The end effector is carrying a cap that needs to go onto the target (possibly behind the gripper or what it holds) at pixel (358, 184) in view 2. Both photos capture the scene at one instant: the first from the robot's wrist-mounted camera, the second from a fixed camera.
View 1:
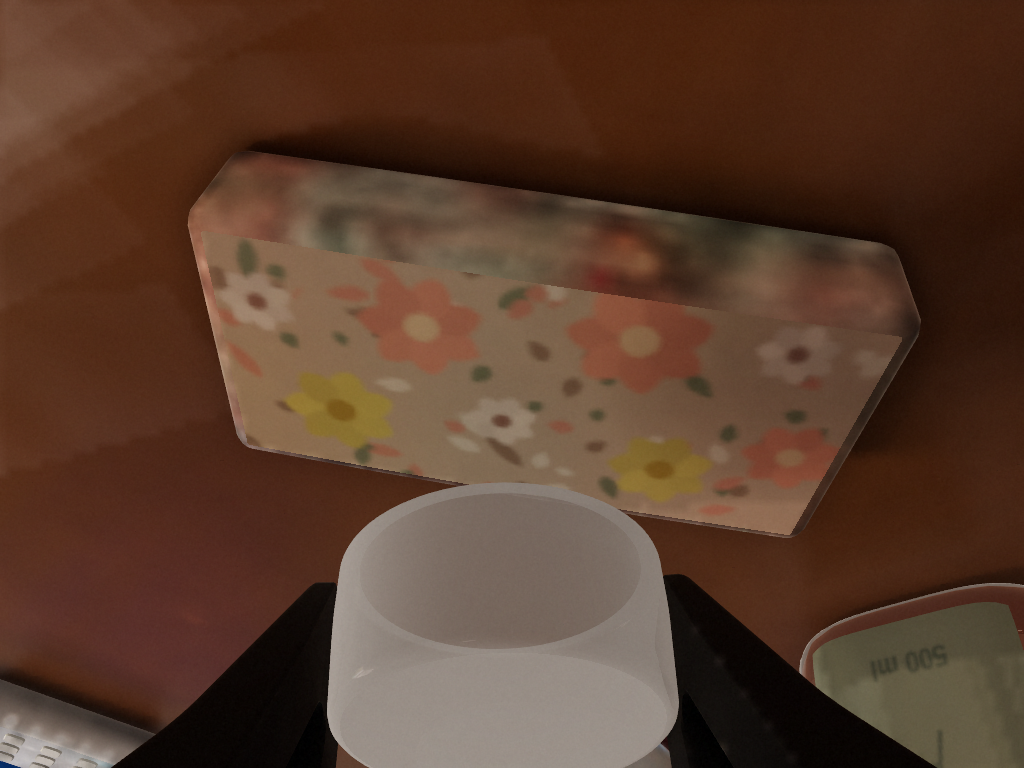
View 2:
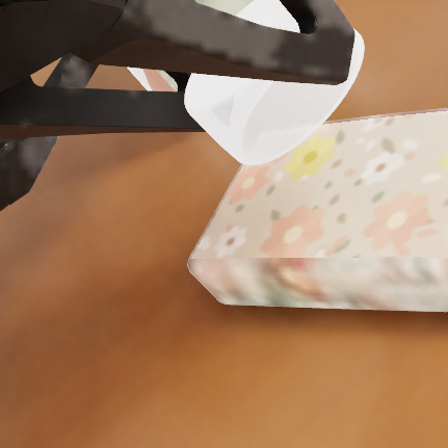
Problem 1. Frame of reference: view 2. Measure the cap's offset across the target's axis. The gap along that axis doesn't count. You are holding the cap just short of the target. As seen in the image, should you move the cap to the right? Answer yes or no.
No

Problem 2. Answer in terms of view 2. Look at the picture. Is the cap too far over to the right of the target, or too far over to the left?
right

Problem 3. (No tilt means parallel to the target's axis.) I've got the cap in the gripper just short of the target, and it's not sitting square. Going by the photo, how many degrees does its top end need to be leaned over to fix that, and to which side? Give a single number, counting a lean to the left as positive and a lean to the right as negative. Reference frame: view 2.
-7°

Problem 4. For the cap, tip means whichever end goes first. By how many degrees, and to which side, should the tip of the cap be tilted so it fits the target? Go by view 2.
7° to the left

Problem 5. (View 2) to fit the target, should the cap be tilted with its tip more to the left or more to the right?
left

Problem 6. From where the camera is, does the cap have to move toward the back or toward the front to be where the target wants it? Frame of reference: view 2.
front

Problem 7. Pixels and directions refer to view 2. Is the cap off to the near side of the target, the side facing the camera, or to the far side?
far

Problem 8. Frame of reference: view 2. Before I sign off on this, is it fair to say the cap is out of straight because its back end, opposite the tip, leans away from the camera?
Yes
